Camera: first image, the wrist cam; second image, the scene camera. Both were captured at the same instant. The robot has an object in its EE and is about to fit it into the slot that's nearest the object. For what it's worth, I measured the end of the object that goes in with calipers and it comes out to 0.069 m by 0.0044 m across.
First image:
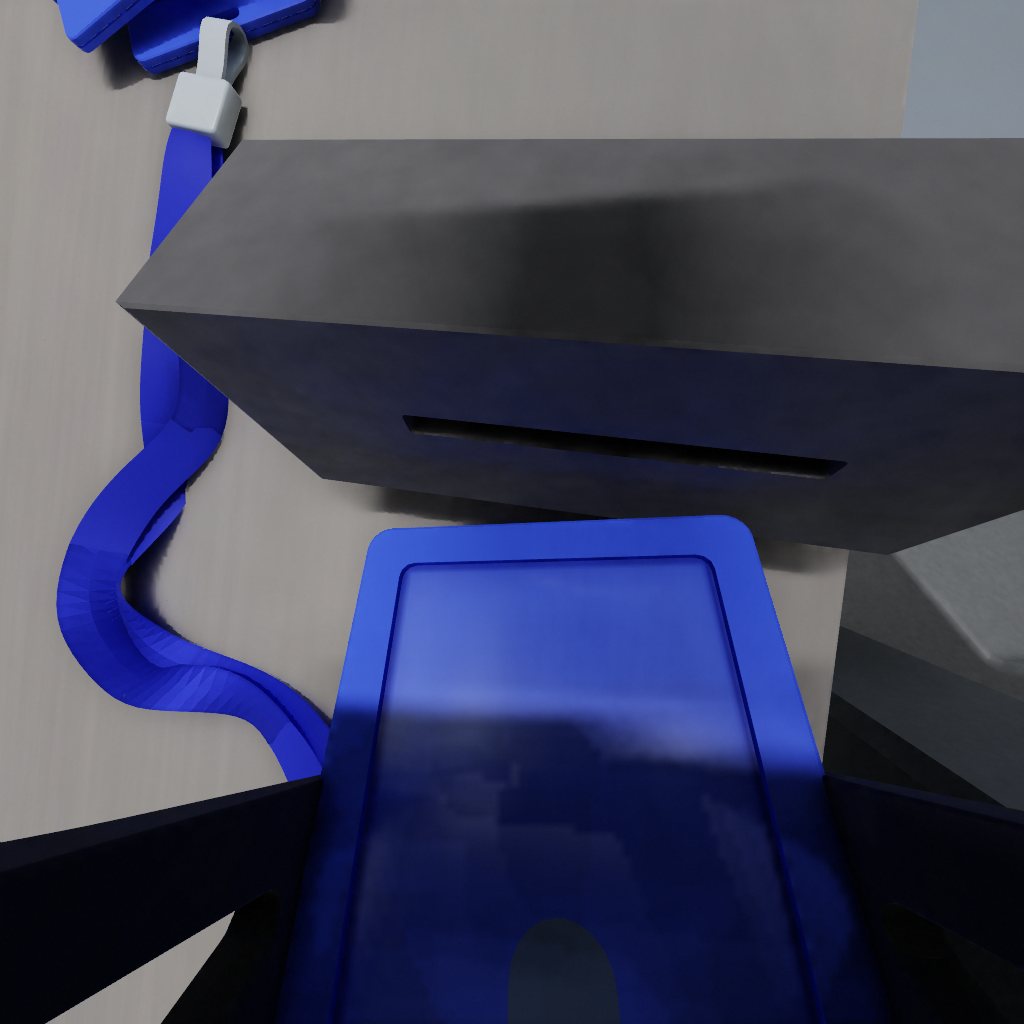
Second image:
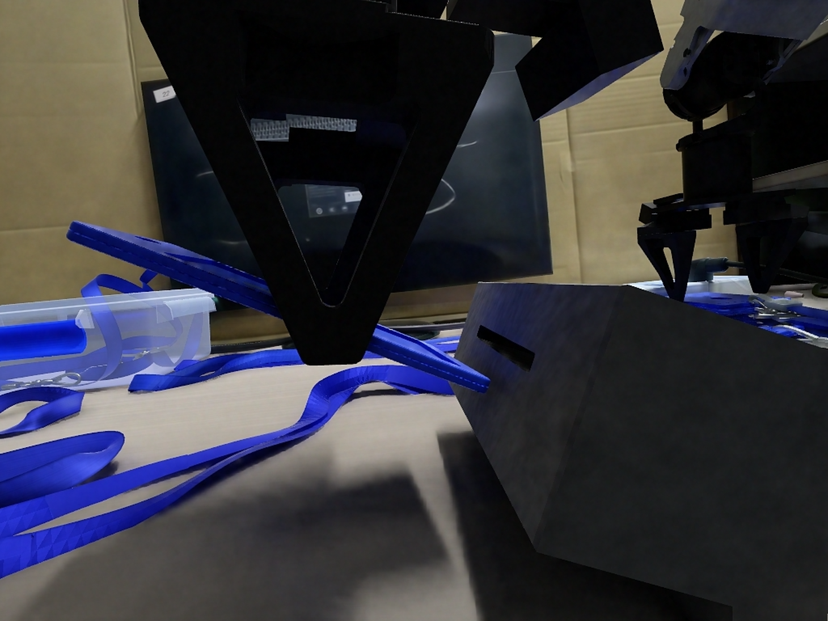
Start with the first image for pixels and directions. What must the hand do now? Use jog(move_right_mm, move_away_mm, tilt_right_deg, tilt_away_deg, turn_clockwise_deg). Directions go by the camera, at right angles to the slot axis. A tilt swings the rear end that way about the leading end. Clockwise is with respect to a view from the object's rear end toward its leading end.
jog(8.0, -12.6, -10, 5, 3)
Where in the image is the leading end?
(548, 525)
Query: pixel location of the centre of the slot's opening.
(605, 445)
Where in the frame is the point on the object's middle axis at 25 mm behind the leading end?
(552, 667)
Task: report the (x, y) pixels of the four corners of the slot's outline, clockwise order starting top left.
(400, 414), (851, 462), (825, 479), (410, 433)
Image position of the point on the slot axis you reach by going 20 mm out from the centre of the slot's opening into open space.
(592, 561)
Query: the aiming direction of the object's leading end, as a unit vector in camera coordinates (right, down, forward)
[0.02, -0.88, 0.47]
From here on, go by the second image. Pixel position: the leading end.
(454, 365)
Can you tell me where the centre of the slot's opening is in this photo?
(498, 343)
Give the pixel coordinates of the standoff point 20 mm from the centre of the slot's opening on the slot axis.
(442, 325)
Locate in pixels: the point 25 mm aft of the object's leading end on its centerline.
(390, 340)
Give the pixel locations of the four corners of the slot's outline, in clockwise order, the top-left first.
(480, 324), (535, 353), (528, 373), (476, 337)
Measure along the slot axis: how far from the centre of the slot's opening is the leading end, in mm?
11 mm
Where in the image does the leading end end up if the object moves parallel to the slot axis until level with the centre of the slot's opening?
(482, 373)
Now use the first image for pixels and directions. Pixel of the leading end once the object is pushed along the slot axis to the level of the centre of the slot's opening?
(555, 476)
